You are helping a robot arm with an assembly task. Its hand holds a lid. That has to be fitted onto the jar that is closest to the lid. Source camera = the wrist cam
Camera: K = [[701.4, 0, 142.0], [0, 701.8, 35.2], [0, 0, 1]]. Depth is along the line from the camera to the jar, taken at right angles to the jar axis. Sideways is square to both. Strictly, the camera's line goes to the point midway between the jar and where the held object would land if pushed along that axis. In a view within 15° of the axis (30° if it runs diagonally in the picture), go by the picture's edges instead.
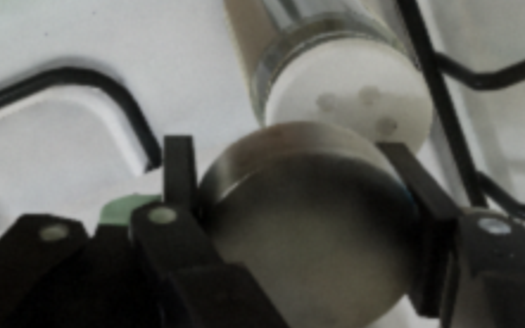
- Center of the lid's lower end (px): (295, 213)
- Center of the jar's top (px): (351, 123)
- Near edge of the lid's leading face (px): (255, 128)
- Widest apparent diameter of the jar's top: 167 px
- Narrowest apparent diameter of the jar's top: 142 px
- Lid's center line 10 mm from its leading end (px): (305, 241)
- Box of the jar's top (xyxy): [269, 47, 433, 193]
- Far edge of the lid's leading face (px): (332, 290)
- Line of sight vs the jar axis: 31.5 degrees
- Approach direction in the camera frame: [0.01, -0.35, 0.94]
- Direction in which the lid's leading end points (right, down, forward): [0.01, -0.33, 0.95]
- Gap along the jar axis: 25.1 mm
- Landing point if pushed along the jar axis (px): (275, 152)
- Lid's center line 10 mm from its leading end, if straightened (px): (305, 242)
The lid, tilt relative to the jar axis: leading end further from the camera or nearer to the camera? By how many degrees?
1.3 degrees further
